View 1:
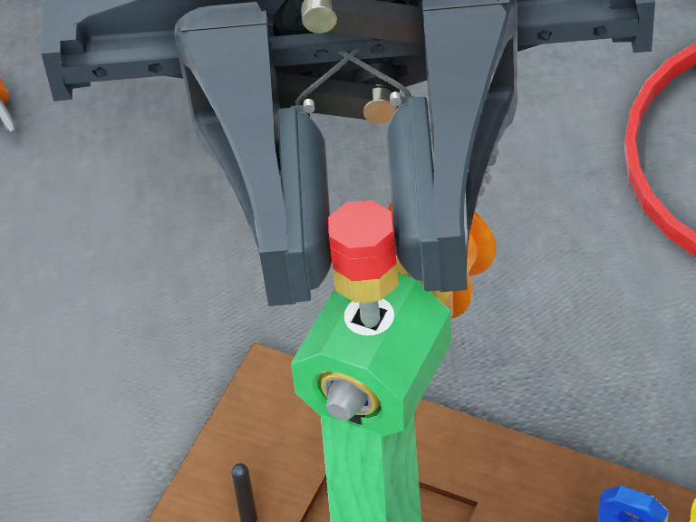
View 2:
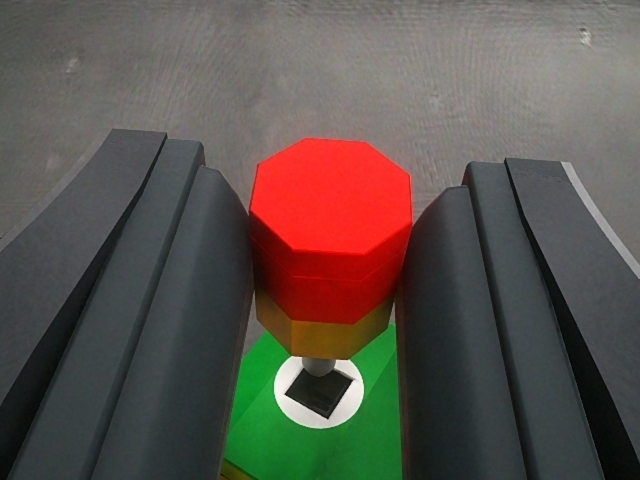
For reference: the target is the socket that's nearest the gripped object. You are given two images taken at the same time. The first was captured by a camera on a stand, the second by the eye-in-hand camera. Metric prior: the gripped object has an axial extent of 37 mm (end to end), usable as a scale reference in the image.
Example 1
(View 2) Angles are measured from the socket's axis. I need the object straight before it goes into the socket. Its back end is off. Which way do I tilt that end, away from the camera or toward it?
Away from the camera.

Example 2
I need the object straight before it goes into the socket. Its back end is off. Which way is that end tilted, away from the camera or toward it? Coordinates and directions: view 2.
Toward the camera.

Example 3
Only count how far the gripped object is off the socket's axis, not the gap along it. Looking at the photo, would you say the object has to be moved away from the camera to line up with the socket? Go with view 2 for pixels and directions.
No
